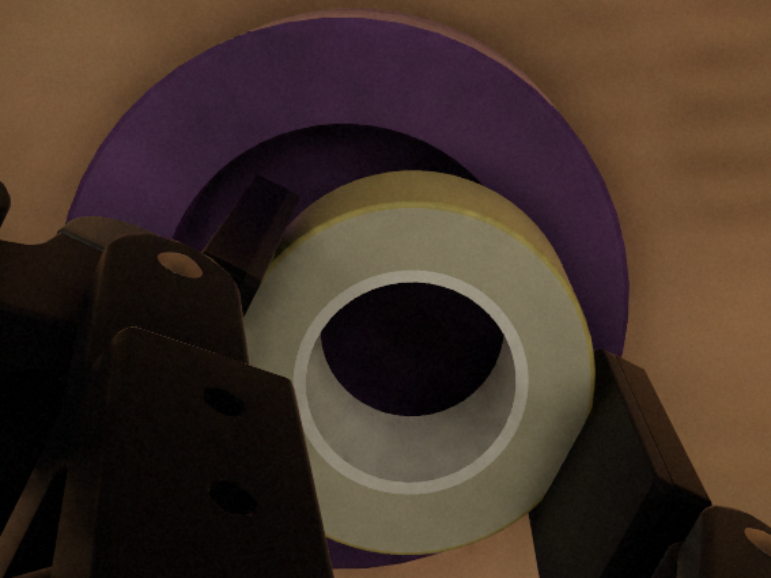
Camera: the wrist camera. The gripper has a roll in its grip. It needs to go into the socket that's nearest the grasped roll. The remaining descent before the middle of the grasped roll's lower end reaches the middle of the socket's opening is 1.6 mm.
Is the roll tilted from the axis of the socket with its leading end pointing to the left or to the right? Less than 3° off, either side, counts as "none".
none
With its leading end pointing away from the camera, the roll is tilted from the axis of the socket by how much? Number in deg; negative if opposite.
-0.1
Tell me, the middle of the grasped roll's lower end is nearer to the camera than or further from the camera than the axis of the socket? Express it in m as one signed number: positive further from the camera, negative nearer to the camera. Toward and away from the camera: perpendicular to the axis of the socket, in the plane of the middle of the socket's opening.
0.0017
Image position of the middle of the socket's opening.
(345, 304)
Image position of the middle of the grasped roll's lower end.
(412, 328)
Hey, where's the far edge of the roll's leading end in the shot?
(390, 481)
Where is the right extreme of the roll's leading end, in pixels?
(572, 348)
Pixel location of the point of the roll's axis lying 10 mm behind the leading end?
(411, 357)
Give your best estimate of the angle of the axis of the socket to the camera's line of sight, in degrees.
19.8
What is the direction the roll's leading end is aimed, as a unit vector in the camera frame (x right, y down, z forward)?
[-0.05, -0.13, 0.99]
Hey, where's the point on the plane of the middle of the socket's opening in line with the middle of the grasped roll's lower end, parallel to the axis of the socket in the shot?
(412, 324)
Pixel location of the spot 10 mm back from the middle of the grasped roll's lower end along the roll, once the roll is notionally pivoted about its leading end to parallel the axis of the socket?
(411, 356)
